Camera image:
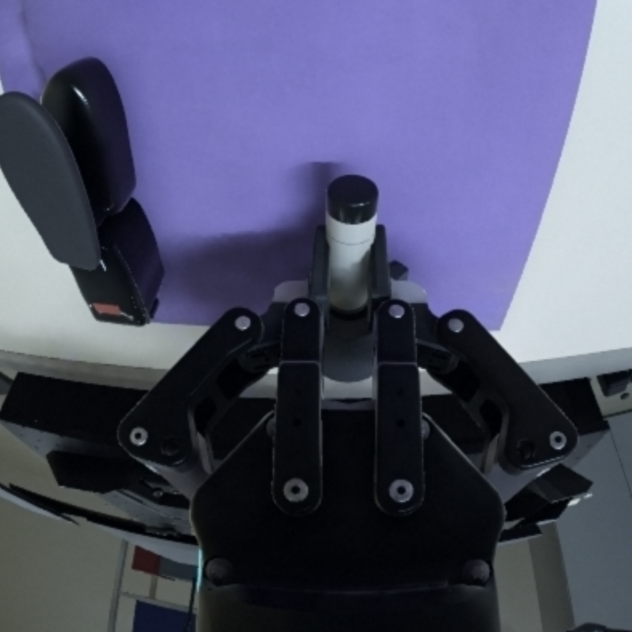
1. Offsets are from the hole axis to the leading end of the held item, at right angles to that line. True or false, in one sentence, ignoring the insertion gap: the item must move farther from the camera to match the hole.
False, it must not move farther from the camera.

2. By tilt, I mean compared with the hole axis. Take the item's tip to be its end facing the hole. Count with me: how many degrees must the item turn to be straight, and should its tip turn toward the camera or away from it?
4.8 degrees, toward the camera.

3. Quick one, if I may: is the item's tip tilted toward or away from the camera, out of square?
Away
